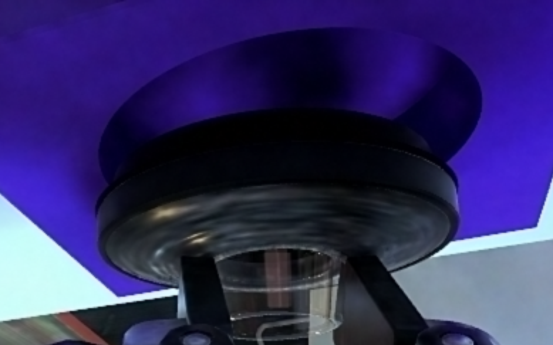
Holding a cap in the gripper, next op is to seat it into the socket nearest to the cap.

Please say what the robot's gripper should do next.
Tilt the cap's tail end 4° to the right and 4° nearer to the camera, pivoting on its leading end. Shift the cap 4.2 mm to the right and 3.5 mm nearer to the camera. Then slide it straight in.
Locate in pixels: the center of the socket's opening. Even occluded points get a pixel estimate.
x=282, y=150
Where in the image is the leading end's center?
x=267, y=183
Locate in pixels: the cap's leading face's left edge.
x=117, y=197
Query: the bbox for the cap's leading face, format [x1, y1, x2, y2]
[113, 107, 431, 234]
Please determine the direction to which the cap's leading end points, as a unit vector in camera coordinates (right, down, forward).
[0.00, -0.96, 0.27]
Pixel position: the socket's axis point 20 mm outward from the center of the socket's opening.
x=293, y=231
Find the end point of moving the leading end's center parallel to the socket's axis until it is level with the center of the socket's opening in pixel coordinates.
x=264, y=160
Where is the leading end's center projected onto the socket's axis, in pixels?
x=285, y=172
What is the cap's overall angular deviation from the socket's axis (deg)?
6°
